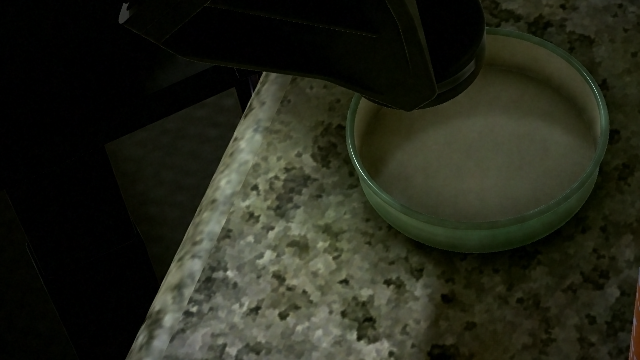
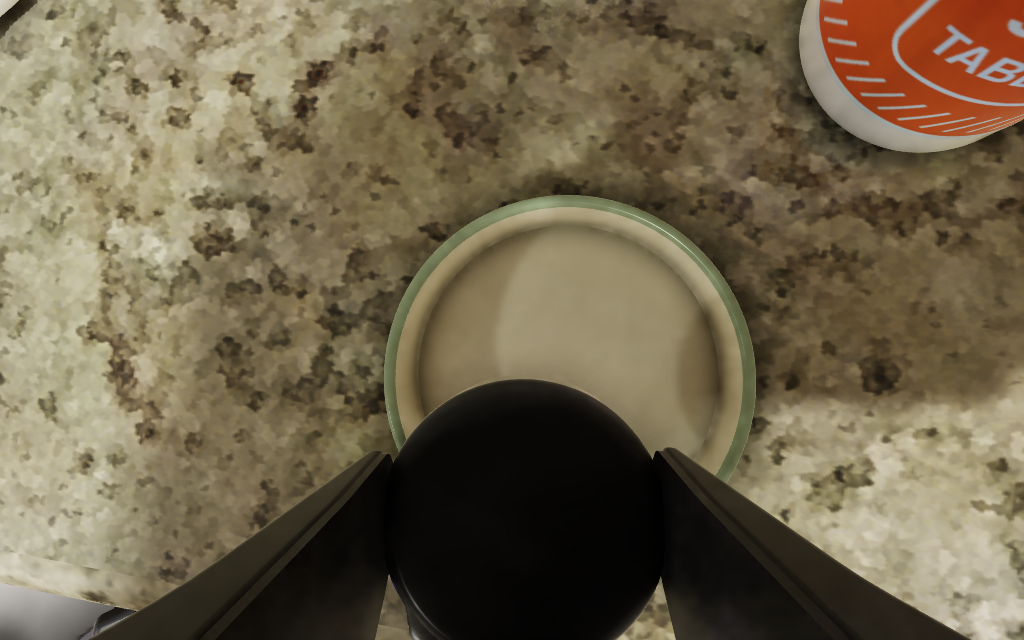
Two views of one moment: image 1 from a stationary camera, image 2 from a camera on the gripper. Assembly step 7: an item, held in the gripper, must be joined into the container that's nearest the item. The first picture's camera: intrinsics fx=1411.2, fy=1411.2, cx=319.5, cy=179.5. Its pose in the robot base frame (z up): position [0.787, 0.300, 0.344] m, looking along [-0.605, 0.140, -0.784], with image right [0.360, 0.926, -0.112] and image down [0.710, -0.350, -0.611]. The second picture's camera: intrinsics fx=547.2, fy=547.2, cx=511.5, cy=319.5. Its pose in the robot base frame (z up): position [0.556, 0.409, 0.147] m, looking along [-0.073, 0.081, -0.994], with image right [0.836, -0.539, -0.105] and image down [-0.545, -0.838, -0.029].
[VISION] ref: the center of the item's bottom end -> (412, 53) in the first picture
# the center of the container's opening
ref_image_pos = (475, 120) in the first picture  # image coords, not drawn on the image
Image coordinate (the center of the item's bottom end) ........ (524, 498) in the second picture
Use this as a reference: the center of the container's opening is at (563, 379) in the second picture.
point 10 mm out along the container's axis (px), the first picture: (474, 97)
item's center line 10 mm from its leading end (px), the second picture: (523, 518)
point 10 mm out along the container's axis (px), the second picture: (562, 383)
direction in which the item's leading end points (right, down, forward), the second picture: [0.04, 0.03, 1.00]
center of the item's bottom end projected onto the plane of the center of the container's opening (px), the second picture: (532, 469)
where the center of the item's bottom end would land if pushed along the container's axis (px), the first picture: (416, 99)
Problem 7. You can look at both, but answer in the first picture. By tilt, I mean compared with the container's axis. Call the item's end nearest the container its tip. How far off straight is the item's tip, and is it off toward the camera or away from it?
4°, away from the camera
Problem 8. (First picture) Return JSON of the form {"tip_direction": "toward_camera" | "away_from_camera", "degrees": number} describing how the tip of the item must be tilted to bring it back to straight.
{"tip_direction": "toward_camera", "degrees": 4}
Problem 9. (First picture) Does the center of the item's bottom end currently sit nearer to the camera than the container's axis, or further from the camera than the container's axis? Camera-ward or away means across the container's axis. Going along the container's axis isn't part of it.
further
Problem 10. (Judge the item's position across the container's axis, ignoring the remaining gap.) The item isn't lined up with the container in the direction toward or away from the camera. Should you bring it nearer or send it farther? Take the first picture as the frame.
Nearer
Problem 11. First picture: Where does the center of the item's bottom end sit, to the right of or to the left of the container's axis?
left
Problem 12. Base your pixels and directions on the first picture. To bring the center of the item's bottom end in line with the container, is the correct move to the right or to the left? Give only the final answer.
right
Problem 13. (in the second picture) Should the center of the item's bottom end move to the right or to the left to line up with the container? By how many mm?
6.1 mm right
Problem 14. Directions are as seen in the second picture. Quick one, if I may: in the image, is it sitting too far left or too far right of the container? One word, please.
left
